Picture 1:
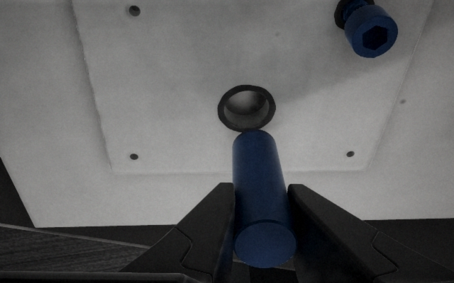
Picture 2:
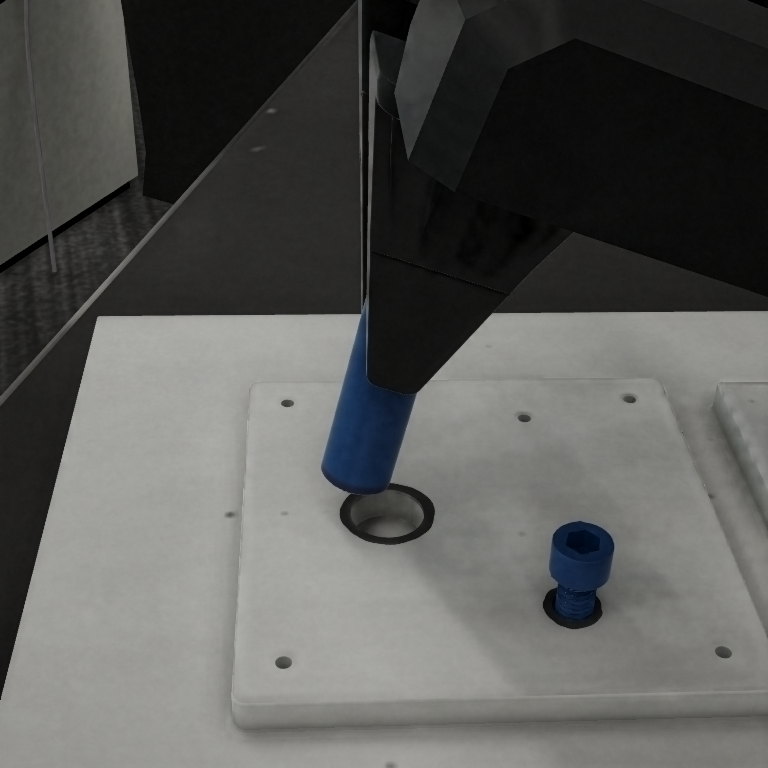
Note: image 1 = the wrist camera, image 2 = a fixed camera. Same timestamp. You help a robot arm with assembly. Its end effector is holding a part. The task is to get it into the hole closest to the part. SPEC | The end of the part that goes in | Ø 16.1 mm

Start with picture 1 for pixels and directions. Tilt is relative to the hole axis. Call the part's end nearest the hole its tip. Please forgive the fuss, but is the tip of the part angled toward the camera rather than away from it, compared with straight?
No

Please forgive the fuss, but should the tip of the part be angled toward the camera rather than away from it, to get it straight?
Yes

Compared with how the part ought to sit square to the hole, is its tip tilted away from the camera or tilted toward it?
Away from the camera

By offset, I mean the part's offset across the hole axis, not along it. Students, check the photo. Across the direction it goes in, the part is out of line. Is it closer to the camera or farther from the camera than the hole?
Farther
